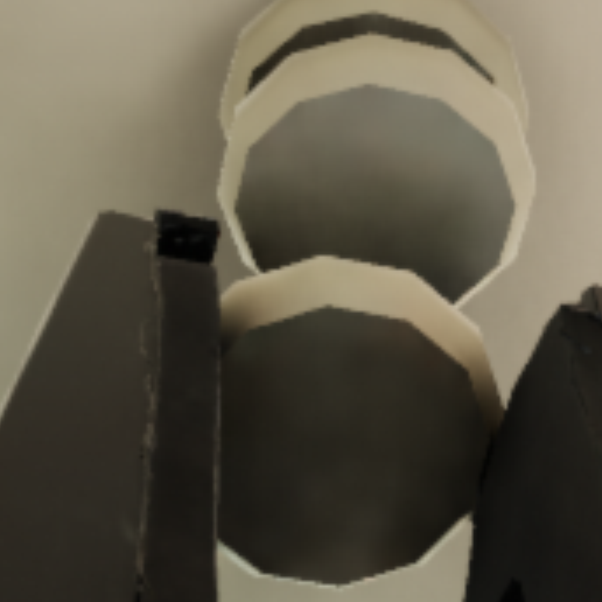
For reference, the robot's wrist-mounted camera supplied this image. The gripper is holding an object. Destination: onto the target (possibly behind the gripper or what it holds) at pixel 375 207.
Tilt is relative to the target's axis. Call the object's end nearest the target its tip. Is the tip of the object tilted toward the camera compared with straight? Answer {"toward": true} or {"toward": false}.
{"toward": false}
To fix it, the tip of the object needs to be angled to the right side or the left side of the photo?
It needs to be angled to the right side.
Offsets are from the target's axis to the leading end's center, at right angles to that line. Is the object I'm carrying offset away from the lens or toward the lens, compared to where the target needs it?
It's offset away from the lens.
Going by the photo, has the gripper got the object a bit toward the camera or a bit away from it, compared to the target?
A bit away from the camera, 3.7 mm.
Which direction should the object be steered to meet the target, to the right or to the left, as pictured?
It should be steered to the right.
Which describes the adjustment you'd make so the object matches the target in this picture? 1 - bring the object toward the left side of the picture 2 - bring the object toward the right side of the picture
2
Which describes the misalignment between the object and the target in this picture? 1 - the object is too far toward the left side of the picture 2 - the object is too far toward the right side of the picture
1
